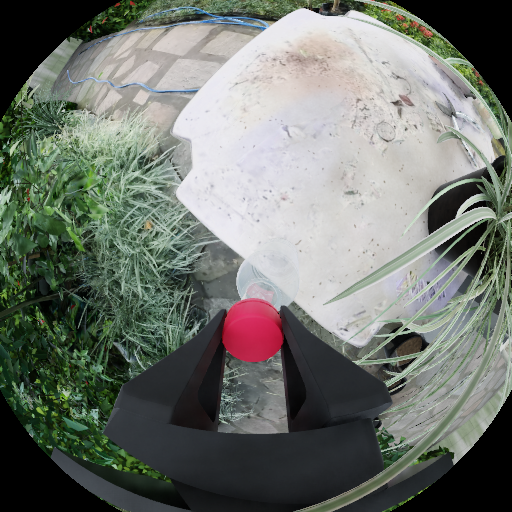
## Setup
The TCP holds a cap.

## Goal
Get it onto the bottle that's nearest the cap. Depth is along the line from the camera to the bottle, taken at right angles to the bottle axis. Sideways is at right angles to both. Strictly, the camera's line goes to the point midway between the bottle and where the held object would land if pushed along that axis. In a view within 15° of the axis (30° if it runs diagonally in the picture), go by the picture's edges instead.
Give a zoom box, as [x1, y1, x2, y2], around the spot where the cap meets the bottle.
[200, 270, 320, 390]
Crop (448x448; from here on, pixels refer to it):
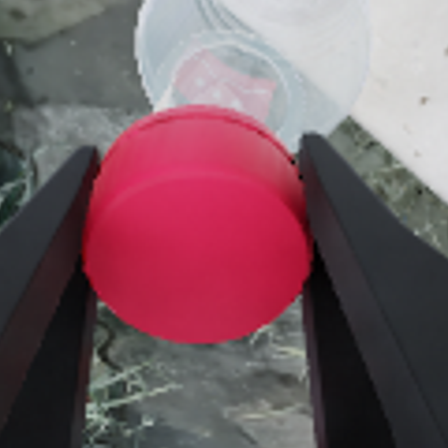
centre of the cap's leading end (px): (199, 196)
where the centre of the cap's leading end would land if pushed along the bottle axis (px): (231, 118)
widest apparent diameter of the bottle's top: 129 px
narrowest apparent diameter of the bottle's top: 113 px
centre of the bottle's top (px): (212, 136)
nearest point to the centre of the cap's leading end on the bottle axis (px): (176, 217)
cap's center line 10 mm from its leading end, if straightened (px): (184, 231)
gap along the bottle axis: 30.4 mm
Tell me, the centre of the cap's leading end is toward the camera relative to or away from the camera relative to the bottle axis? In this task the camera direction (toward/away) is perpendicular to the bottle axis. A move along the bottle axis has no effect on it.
toward
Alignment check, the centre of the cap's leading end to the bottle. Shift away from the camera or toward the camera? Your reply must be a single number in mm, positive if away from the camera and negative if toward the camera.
5.2
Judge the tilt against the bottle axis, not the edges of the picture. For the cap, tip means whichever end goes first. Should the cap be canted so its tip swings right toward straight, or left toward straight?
Right
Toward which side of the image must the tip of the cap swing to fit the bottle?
Right
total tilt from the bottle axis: 10.9°
